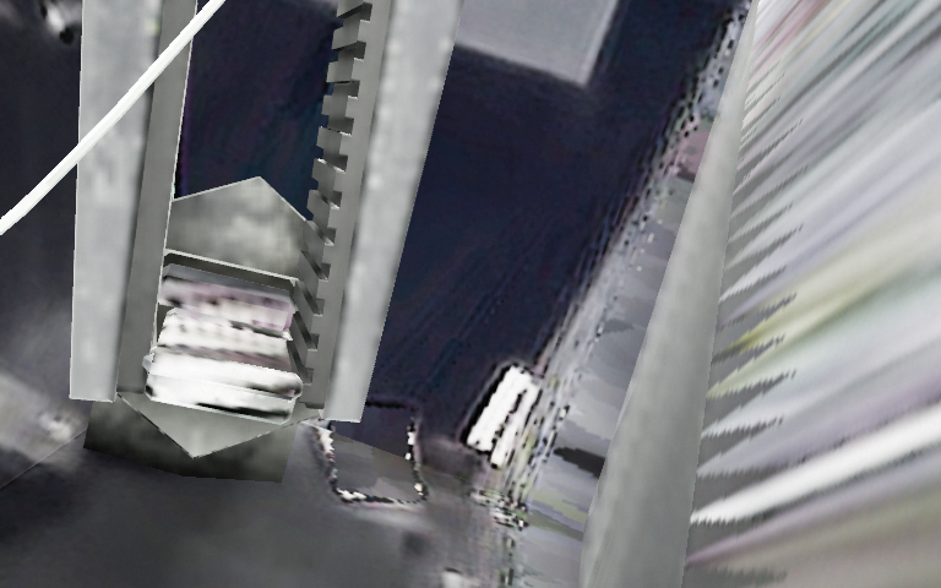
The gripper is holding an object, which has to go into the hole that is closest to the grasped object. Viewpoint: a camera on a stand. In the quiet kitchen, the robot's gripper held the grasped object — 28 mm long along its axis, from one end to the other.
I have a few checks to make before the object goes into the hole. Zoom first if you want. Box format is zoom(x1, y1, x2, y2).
zoom(80, 160, 410, 490)
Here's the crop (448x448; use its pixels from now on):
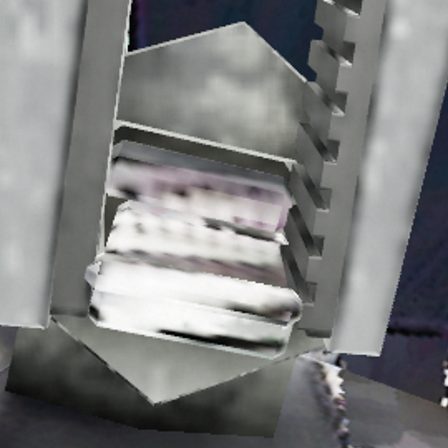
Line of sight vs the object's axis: 18°
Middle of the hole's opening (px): (199, 212)
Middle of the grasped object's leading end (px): (199, 209)
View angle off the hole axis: 2°
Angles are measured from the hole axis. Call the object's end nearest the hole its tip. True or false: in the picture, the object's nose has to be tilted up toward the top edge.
False
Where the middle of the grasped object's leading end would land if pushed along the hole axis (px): (198, 208)
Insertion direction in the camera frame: [-0.27, -0.01, 0.96]
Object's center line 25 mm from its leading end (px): (188, 299)
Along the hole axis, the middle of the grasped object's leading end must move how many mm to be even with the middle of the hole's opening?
Can't tell exactly when looking along the axis: about 0 to 9 mm. A side view would settle it.
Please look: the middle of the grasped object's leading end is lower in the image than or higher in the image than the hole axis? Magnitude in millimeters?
0 mm
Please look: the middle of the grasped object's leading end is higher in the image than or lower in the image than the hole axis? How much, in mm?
0 mm
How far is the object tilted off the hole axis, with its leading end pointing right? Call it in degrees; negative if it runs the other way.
3
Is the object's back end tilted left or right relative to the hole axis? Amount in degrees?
Left, 3°
